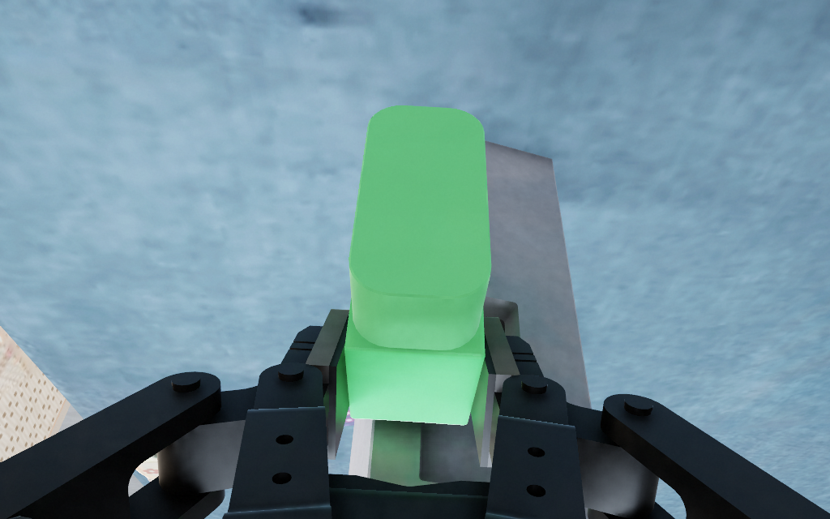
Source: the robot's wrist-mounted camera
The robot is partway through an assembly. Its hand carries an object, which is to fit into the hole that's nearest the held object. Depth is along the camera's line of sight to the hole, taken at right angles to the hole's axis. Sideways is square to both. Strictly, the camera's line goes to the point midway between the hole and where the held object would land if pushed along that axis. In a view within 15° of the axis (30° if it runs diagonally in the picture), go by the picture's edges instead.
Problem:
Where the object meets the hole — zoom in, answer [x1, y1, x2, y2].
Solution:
[140, 39, 620, 519]
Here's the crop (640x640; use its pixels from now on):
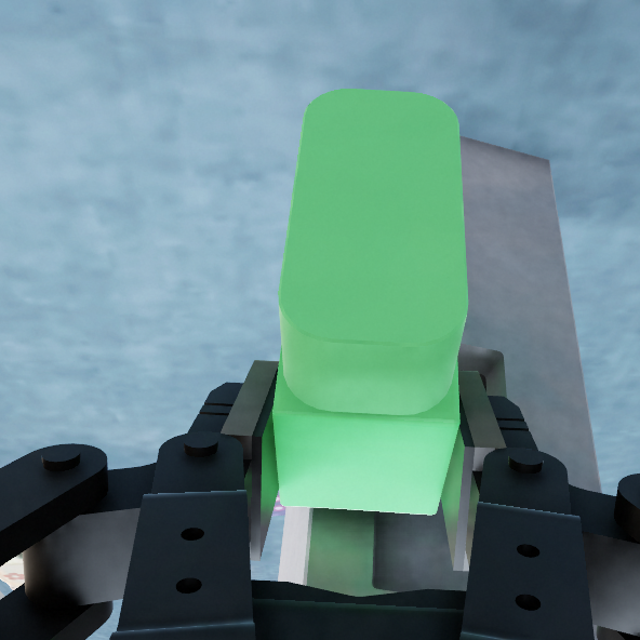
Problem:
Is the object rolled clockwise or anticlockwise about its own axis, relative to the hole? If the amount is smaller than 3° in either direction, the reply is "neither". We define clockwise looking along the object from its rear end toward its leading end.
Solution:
neither
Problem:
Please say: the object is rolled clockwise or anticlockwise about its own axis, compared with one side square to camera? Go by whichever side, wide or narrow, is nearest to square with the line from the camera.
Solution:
anticlockwise
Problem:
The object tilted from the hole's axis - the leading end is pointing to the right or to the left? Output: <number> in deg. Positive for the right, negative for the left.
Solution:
12
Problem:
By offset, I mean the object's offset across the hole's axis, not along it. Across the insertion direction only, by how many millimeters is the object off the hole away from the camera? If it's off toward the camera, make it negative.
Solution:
+1 mm
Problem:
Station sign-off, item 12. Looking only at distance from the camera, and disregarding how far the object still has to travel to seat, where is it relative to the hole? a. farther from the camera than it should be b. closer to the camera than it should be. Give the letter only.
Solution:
a
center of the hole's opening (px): (446, 454)
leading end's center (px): (365, 379)
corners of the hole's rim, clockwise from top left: (381, 325), (503, 352), (524, 611), (371, 588)
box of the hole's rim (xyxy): [371, 325, 524, 611]
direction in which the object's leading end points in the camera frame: [-0.05, 0.63, 0.77]
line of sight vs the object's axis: 33°
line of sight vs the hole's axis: 35°
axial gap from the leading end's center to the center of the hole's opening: 5 mm
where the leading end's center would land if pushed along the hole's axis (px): (359, 390)
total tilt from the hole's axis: 14°
